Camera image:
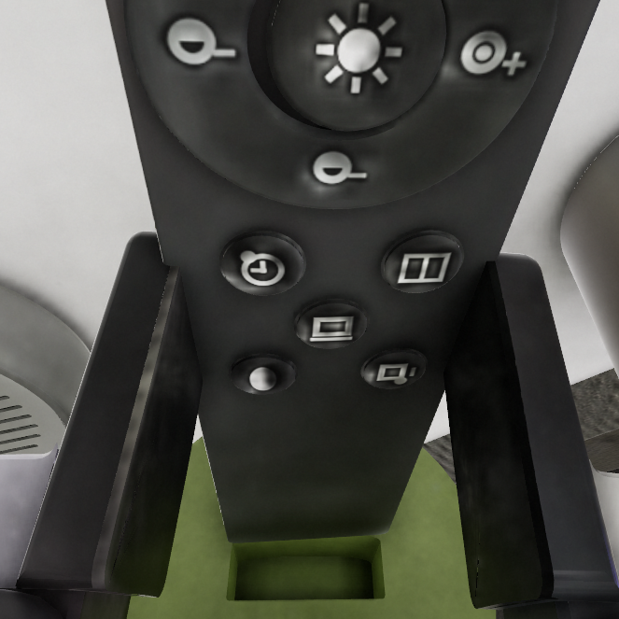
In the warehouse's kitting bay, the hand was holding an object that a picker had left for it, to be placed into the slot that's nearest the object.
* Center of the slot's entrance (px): (306, 565)
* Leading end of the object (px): (307, 508)
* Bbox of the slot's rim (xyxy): [225, 532, 385, 600]
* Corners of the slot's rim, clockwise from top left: (232, 533), (379, 532), (385, 599), (225, 600)
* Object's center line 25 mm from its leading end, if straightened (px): (310, 464)
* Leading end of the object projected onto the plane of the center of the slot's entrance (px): (306, 528)
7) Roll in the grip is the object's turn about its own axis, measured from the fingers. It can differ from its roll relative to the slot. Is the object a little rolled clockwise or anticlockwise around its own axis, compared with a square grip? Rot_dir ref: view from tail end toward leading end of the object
Anticlockwise
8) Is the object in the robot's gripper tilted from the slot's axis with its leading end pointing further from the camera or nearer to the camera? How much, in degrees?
1 degree nearer
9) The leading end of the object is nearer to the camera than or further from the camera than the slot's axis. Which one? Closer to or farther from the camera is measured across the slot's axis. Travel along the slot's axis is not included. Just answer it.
Further
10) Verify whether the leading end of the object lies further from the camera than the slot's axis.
Yes
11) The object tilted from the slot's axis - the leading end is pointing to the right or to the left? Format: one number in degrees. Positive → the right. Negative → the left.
0
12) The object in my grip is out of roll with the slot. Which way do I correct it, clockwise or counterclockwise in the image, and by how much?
Clockwise, by 3°.
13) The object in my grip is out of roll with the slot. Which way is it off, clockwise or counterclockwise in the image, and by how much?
Counterclockwise, by 3°.
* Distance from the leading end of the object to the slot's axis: 9 mm
